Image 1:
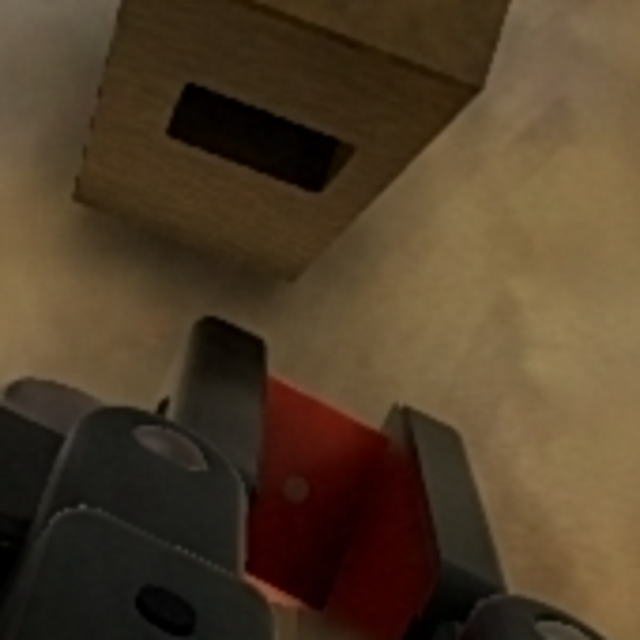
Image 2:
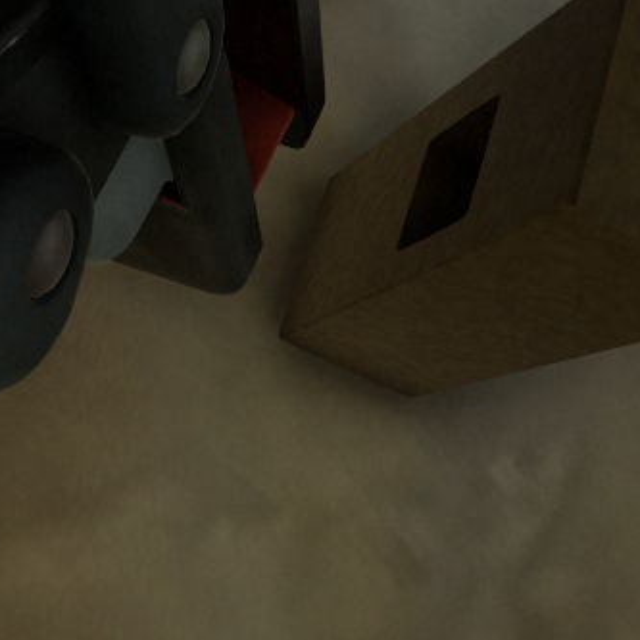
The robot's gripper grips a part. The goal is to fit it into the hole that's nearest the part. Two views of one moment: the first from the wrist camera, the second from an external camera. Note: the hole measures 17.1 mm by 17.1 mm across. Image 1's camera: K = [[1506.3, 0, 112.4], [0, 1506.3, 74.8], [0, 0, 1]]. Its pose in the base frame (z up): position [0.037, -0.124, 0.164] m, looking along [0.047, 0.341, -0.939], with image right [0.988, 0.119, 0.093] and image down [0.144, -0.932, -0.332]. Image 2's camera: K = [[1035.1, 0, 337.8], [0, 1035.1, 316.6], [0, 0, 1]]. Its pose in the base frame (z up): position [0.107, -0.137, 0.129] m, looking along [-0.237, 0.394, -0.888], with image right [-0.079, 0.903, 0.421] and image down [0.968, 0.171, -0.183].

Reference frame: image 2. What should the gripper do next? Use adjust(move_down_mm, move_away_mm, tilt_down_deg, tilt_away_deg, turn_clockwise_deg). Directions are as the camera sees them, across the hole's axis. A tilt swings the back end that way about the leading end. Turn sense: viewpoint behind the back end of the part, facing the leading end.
adjust(-10.6, 5.0, 3, -2, -11)
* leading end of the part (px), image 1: x=296, y=405
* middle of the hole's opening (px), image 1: x=256, y=140
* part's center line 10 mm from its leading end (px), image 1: x=254, y=507
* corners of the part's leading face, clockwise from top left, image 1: x=193, y=371, x=251, y=360, x=408, y=443, x=335, y=445
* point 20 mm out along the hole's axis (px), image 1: x=187, y=332
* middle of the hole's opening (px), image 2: x=446, y=175
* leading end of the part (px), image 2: x=250, y=177
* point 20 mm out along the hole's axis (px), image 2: x=303, y=99
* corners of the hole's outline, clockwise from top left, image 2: x=429, y=140, x=503, y=90, x=466, y=217, x=394, y=254
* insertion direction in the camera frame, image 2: [0.86, 0.40, 0.33]
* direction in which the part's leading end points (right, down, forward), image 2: [0.84, 0.46, 0.30]
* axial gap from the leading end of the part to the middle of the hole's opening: 22.5 mm
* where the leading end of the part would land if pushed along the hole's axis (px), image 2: x=419, y=260
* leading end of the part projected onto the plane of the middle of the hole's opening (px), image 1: x=367, y=185
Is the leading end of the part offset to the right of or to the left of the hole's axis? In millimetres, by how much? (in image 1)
right, 11.6 mm
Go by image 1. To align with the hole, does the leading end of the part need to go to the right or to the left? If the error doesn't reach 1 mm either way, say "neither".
left
